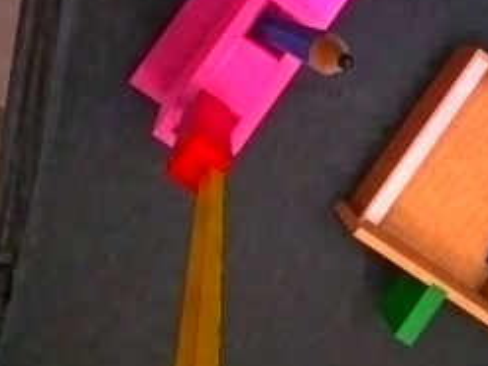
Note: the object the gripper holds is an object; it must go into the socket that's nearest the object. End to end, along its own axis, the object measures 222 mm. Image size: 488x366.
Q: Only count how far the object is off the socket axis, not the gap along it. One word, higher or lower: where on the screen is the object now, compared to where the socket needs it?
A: higher
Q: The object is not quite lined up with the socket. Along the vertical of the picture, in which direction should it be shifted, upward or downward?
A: Downward
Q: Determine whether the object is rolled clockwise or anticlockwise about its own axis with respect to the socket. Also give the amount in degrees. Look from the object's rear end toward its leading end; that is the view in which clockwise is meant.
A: clockwise, 1°
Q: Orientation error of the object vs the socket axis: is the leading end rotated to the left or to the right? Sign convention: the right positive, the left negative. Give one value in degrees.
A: +3
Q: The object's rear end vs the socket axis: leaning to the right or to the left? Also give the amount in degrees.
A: left, 3°
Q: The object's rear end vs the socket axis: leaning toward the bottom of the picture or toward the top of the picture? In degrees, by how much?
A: down, 4°
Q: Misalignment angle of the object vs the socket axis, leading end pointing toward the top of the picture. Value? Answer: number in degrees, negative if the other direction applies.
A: +4
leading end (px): (206, 111)
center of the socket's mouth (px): (206, 123)
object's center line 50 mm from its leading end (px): (200, 155)
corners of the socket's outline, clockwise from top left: (200, 89), (241, 117), (212, 158), (171, 130)
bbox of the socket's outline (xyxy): [171, 89, 241, 158]
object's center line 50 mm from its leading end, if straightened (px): (209, 144)
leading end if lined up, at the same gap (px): (206, 126)
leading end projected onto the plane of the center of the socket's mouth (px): (206, 109)
